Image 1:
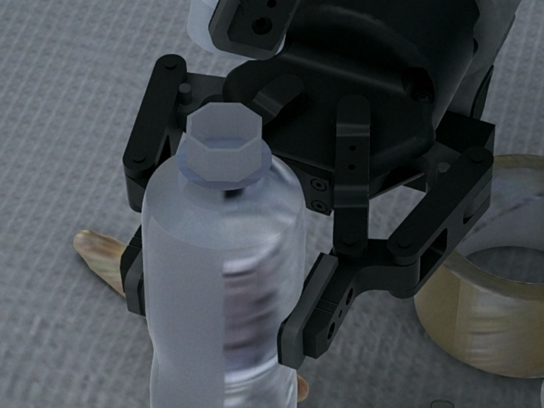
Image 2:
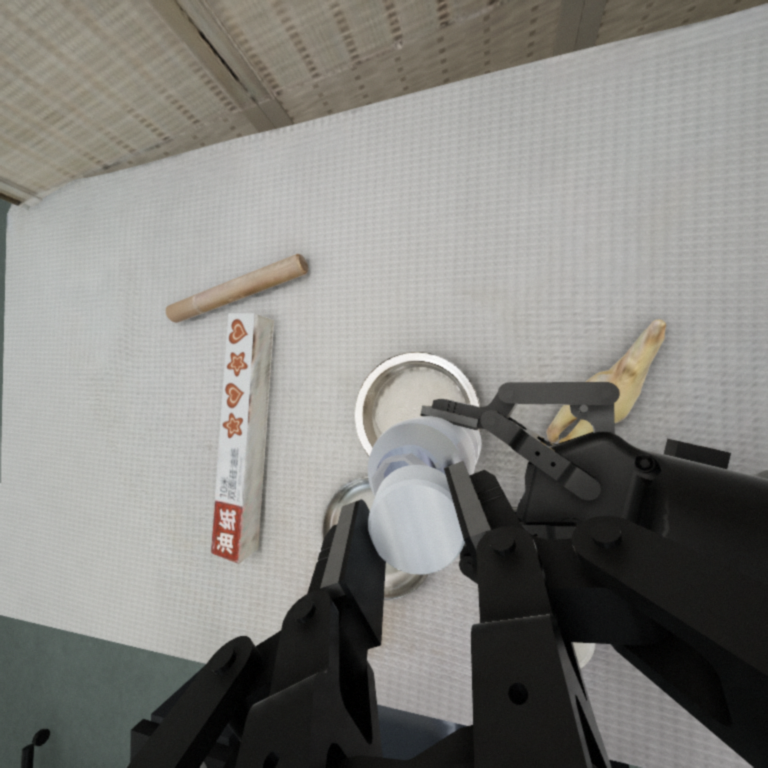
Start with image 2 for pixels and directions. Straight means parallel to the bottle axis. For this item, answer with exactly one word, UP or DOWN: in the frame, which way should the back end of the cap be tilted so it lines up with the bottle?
UP

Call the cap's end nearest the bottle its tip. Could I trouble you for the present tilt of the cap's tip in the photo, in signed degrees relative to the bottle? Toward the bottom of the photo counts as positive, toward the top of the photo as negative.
-7°

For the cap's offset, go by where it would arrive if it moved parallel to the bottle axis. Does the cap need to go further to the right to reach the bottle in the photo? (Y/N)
N

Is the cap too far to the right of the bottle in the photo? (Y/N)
Y

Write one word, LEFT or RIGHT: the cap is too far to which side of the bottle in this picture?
RIGHT

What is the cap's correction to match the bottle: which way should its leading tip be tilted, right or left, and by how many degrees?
Right, 10 degrees

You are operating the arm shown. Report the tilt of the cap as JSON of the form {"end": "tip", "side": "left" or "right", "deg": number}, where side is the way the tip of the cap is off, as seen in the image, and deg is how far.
{"end": "tip", "side": "left", "deg": 10}

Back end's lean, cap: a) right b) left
a
